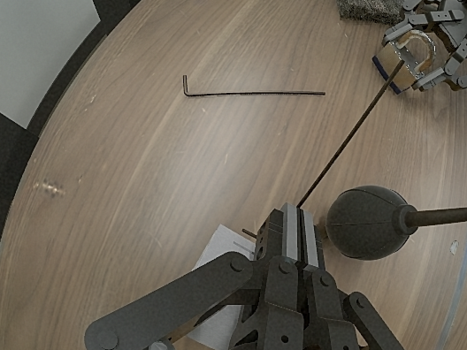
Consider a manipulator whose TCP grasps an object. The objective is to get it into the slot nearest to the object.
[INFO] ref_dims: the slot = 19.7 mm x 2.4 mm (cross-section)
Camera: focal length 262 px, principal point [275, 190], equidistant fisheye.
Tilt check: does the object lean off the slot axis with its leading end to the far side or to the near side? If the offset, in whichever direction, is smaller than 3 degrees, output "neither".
Far side
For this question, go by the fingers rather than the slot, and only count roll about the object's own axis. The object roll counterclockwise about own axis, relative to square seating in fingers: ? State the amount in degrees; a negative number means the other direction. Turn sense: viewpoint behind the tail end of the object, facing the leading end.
-6
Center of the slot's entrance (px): [248, 250]
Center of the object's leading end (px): [255, 238]
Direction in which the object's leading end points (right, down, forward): [-0.47, 0.71, 0.52]
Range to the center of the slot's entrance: 15.2 cm
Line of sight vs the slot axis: 58 degrees
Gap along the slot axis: 8.0 mm
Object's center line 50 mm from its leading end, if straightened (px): [305, 166]
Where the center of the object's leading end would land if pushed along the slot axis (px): [248, 248]
